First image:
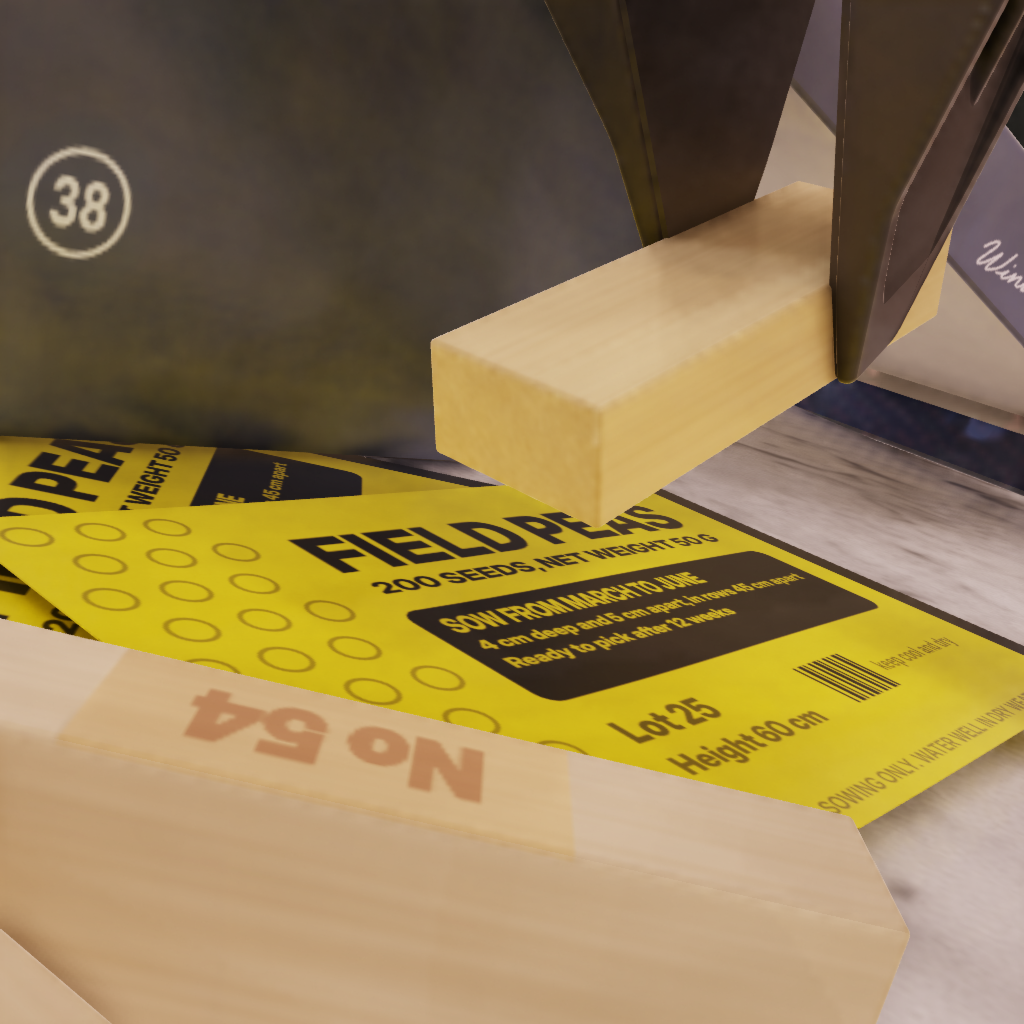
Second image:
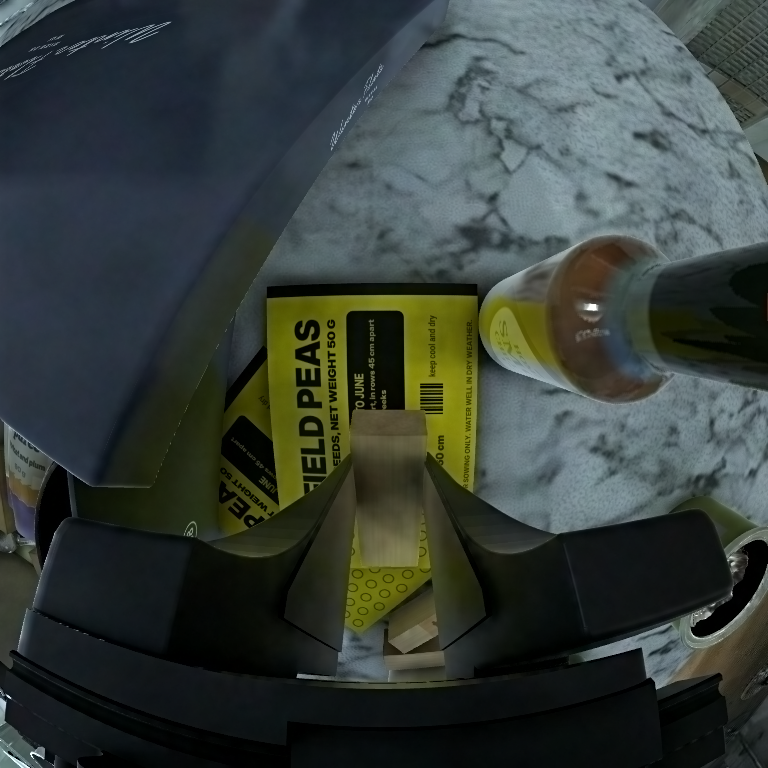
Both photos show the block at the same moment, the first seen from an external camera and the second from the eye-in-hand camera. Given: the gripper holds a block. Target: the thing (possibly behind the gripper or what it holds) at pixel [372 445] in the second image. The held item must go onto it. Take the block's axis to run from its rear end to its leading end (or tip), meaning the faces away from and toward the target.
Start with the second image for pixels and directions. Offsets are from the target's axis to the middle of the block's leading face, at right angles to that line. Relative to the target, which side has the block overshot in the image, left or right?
Right

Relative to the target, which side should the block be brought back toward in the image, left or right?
Left

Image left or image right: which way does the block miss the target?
Image right

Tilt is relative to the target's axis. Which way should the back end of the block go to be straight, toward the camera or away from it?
Toward the camera, by 22.2°.

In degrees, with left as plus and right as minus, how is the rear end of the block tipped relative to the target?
-3.3°

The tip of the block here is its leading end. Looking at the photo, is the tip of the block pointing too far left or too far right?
It's pointing too far left.

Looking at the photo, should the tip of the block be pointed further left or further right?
It should be pointed further right.

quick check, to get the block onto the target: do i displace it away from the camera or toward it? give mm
toward the camera, 5 mm

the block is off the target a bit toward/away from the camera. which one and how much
away, 5 mm

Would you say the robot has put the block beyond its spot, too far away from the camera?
Yes
